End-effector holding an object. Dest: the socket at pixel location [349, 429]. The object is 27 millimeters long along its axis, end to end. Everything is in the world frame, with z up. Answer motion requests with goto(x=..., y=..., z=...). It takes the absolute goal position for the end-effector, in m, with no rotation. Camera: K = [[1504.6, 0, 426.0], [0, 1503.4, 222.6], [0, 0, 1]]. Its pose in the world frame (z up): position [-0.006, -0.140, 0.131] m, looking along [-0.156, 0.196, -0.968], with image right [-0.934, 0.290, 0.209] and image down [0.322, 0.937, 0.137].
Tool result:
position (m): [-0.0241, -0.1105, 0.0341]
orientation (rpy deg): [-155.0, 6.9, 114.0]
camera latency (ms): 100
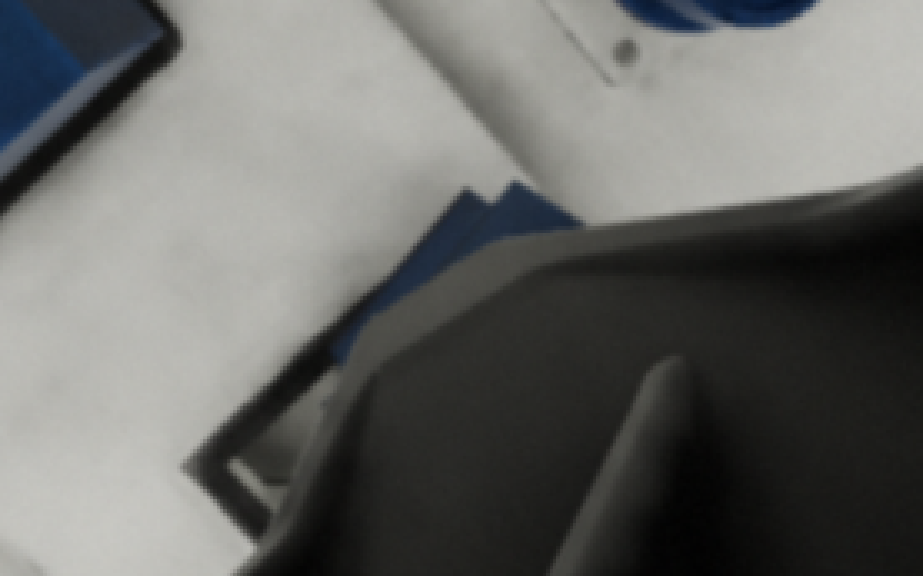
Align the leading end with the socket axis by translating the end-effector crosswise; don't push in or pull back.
goto(x=-0.0148, y=-0.1018, z=0.0341)
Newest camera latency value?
100 ms
